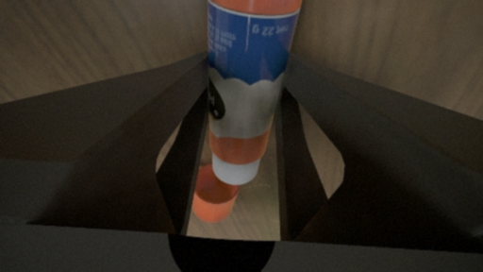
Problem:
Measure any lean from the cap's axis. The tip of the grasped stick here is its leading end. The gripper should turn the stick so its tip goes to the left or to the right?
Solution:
So the tip goes to the left.

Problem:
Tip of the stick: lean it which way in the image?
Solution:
Left

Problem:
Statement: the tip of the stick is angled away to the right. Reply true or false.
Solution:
true

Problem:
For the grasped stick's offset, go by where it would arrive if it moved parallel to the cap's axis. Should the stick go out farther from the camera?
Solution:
No

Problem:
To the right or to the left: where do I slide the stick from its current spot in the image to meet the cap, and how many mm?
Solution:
To the left, 8 mm
